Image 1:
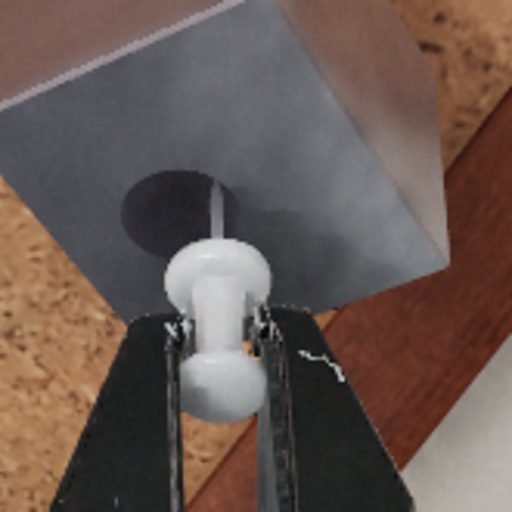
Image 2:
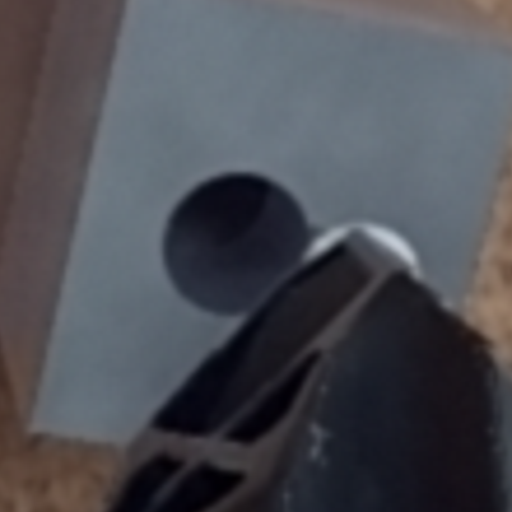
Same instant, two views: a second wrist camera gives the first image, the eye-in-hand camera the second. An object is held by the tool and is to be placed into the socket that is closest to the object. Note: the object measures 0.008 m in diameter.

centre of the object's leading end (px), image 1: (215, 178)
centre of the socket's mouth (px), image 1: (181, 216)
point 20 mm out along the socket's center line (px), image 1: (165, 396)
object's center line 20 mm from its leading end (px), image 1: (219, 357)
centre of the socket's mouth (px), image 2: (236, 244)
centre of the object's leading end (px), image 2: (310, 223)
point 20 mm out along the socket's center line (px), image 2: (295, 346)
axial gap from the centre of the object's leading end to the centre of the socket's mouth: 0.0 mm
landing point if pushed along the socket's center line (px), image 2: (310, 223)
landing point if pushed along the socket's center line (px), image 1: (215, 177)
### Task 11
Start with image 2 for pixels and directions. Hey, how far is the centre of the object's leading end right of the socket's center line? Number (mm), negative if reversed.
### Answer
5.0
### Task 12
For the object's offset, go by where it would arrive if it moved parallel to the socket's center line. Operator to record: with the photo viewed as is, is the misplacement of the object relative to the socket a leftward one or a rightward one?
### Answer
Rightward
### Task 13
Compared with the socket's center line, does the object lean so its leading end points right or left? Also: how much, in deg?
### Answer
left, 2.4°
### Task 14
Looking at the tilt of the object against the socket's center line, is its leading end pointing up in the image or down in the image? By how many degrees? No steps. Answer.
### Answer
up, 2.2°
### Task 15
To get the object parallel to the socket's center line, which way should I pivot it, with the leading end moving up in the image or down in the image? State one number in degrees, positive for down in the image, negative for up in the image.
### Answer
2.2
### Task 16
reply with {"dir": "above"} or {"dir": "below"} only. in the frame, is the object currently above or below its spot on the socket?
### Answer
{"dir": "above"}
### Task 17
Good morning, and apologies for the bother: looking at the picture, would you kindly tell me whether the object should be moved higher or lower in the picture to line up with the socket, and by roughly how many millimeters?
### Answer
Lower, by 1.1 mm
